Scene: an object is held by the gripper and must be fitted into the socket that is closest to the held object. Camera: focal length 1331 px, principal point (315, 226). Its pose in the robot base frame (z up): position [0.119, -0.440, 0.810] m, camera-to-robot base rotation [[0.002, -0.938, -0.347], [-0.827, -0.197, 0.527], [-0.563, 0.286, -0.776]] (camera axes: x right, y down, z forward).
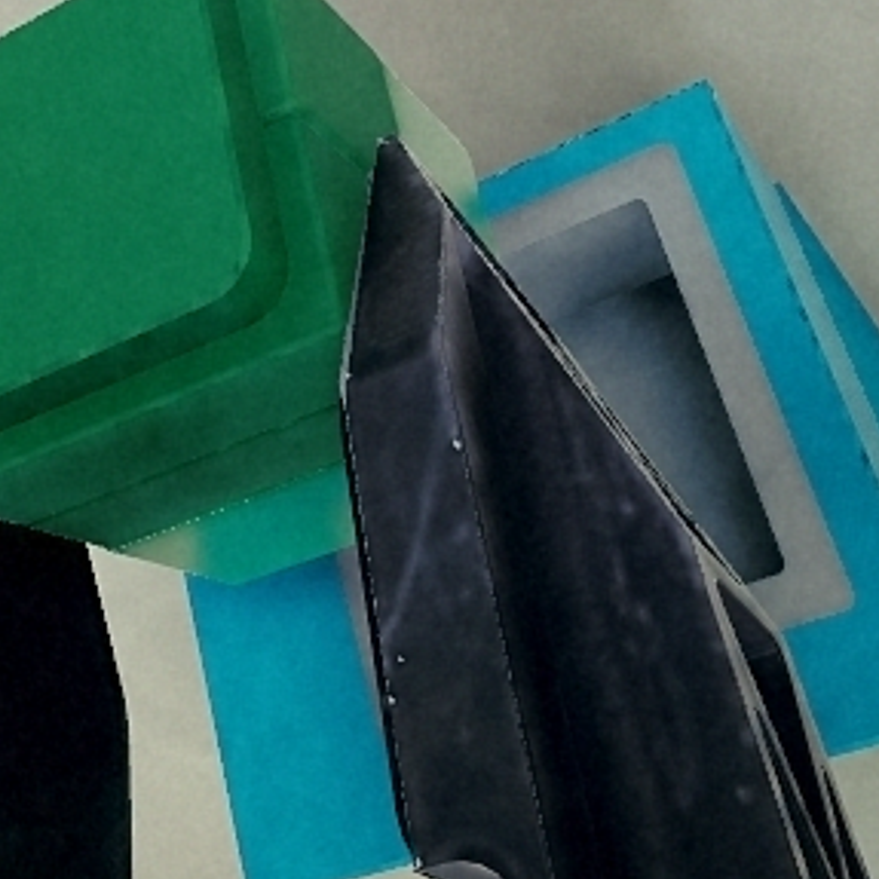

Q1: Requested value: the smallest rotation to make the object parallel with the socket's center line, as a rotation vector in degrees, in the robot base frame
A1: [2, -5, -1]
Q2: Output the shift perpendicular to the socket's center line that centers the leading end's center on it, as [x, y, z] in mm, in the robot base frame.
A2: [-1.2, -10.8, 0.8]
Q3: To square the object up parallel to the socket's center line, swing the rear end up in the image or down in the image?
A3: down
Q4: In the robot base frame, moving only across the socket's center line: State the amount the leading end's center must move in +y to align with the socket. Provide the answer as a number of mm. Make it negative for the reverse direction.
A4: -10.8
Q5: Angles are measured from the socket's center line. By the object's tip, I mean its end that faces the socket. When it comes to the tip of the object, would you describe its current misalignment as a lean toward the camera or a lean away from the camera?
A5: Toward
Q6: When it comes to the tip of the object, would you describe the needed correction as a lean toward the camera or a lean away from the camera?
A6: Away
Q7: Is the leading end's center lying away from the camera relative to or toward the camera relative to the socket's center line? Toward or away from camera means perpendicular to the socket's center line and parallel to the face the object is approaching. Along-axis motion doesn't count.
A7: away
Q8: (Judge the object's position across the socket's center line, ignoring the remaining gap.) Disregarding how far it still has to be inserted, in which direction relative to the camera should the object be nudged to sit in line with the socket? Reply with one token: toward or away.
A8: toward
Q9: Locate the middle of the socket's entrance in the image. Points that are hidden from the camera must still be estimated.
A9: (528, 439)
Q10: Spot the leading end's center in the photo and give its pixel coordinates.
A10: (351, 363)
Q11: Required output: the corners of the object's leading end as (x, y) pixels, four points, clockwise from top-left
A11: (181, 275), (467, 146), (564, 472), (231, 588)
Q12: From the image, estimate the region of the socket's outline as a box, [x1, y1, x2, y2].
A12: [318, 195, 789, 688]
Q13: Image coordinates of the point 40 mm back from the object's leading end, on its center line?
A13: (76, 196)
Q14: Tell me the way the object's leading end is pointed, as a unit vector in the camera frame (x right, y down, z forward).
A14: [0.47, 0.36, 0.80]
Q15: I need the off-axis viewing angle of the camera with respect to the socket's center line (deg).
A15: 21 degrees
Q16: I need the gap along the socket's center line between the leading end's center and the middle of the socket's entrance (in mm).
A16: 19.1 mm
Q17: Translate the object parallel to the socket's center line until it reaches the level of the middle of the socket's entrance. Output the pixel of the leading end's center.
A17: (436, 396)
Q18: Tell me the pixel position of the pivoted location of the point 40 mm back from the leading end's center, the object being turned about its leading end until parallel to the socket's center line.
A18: (72, 252)
